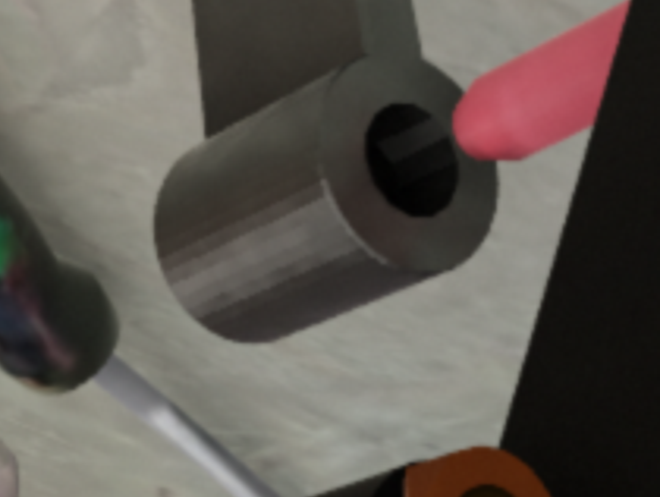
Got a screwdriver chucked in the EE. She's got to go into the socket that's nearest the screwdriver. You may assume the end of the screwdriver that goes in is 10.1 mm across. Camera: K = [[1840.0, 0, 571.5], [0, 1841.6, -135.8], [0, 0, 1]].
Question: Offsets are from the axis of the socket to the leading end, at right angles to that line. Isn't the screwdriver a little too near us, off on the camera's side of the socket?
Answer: No
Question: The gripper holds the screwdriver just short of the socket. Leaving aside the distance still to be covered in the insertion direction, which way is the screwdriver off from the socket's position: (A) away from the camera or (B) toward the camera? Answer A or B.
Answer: A
